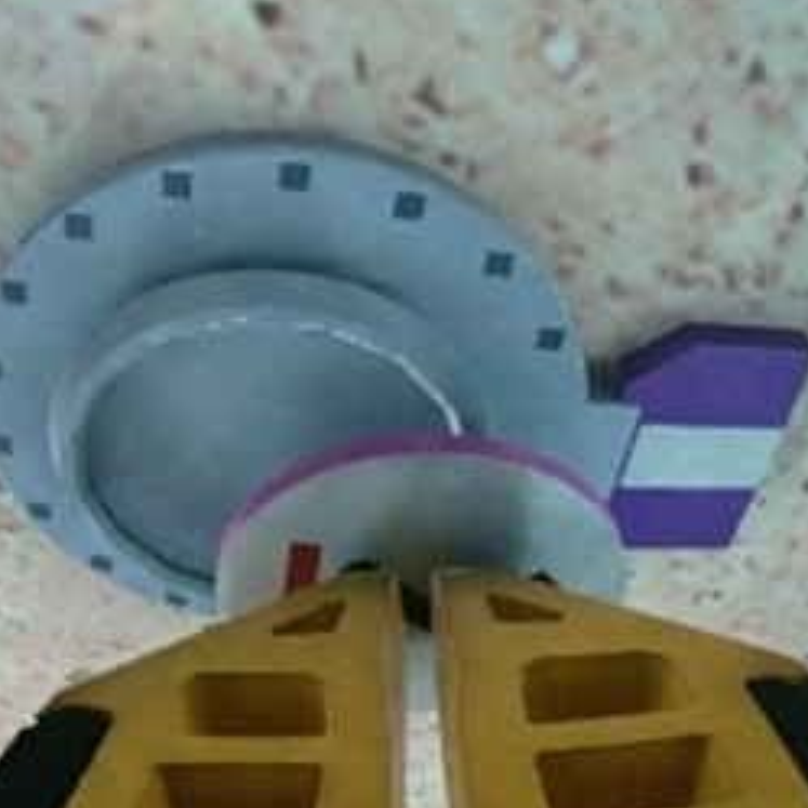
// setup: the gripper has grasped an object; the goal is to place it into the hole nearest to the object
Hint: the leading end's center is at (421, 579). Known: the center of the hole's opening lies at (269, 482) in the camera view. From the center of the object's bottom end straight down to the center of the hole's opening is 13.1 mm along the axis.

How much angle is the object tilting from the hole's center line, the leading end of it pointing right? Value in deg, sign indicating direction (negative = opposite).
1

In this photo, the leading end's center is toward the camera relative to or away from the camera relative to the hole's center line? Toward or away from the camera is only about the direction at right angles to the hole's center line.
away

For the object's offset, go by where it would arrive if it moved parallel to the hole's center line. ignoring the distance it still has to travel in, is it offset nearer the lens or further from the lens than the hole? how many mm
further from the lens, 0.8 mm
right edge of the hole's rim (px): (466, 481)
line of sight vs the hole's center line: 45°
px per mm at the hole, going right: 9.2
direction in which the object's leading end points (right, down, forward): [-0.04, -0.49, 0.87]
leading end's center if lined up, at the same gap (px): (263, 574)
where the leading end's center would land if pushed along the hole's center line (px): (413, 487)
